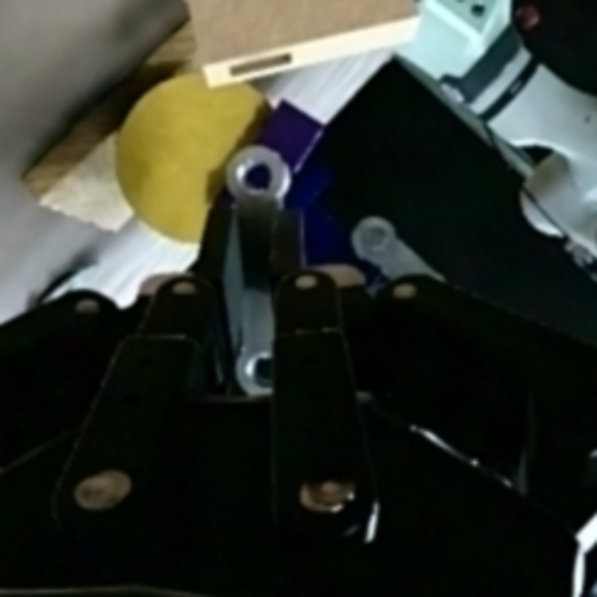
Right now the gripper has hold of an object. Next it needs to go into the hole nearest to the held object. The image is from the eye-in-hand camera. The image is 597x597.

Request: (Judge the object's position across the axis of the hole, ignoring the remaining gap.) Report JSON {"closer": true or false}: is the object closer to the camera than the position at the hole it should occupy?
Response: {"closer": false}
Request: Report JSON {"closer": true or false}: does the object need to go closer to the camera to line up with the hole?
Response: {"closer": true}
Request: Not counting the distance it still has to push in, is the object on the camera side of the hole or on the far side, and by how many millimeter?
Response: On the far side, 6.1 mm.
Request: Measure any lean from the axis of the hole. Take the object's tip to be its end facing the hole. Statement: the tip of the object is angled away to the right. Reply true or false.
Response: true
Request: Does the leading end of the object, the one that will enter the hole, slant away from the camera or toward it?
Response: toward
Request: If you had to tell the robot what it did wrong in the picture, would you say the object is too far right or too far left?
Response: I'd say it's too far left.
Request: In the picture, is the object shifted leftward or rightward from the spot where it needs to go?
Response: It's shifted leftward.
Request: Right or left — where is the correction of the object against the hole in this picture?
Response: Right
